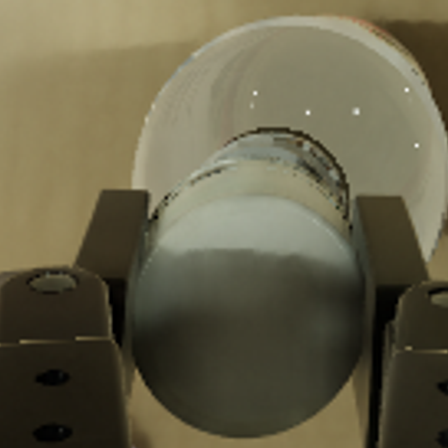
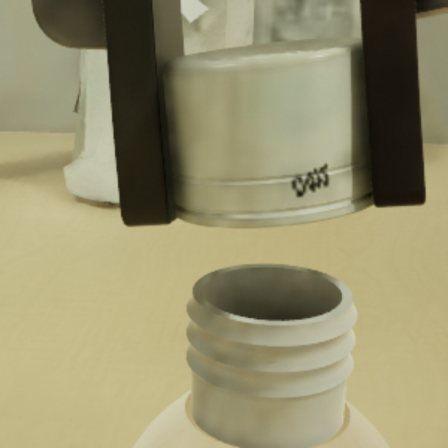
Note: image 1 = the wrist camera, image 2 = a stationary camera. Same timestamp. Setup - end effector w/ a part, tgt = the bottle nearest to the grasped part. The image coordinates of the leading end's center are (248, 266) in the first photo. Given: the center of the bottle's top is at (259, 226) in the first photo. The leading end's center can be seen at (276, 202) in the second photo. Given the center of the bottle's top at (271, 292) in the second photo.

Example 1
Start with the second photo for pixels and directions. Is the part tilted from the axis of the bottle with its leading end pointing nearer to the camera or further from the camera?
Nearer

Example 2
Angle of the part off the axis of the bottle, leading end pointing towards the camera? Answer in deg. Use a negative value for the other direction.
4.4

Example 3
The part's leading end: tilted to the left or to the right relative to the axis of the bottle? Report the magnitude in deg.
6.9° right

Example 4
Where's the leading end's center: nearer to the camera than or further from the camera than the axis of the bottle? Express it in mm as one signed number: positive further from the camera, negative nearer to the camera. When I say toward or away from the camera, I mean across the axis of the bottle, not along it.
3.3

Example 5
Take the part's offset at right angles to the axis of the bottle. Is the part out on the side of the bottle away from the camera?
Yes
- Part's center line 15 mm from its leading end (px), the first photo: (249, 297)
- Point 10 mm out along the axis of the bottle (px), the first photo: (251, 238)
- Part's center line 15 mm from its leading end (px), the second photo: (268, 105)
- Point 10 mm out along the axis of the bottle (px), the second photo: (274, 232)
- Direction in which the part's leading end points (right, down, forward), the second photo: [0.12, 0.95, 0.27]
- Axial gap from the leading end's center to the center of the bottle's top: 13.7 mm
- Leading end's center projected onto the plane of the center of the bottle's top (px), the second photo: (272, 284)
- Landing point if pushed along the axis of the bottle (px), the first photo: (259, 248)
